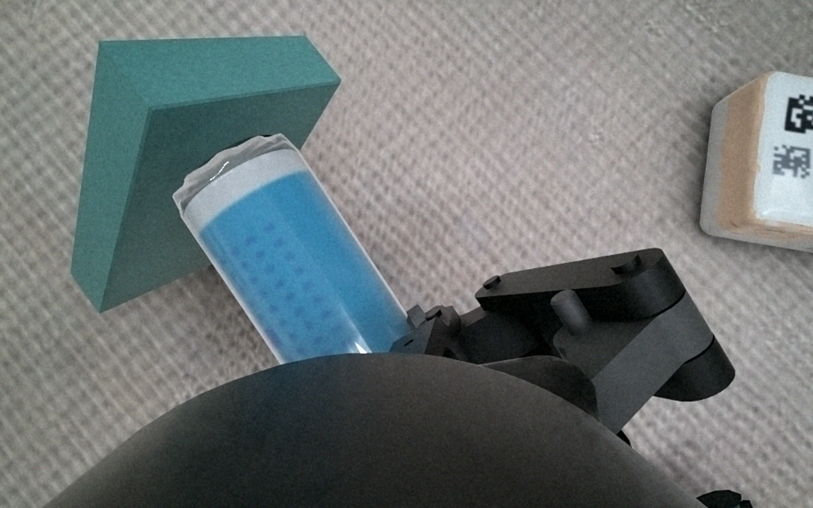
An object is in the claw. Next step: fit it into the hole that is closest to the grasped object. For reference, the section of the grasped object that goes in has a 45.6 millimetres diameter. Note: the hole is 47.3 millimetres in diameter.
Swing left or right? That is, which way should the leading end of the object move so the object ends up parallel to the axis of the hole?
Left
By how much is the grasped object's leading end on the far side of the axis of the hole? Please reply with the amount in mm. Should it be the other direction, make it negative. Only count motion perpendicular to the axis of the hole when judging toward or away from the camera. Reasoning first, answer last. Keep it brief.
Leading end at [231, 168], hole at [235, 175]
Gap along the axis ≈ 8.6 mm
Pushed straight in, it lands at [217, 149]
Its miss has a component of 31.6 px toward the camera
Scale that way ≈ 1.24 px/mm
Offset = 31.6 / 1.24 = 25.5 mm
Answer: -25.5
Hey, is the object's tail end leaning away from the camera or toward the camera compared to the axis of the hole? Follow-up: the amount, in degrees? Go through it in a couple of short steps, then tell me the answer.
If it were straight, the object would be seen about 65° from end-on
It's seen about 72° from end-on
Its tail end leans 72 - 65 = 7° away from the camera, so its leading end points toward the camera
Answer: Away, 7°
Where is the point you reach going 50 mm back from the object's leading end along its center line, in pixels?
[311, 288]
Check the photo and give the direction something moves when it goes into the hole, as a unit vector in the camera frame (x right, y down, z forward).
[-0.62, -0.78, 0.08]
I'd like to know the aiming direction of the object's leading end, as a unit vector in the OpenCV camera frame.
[-0.55, -0.84, -0.04]
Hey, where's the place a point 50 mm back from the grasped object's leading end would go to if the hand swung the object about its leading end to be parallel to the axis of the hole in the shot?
[318, 281]
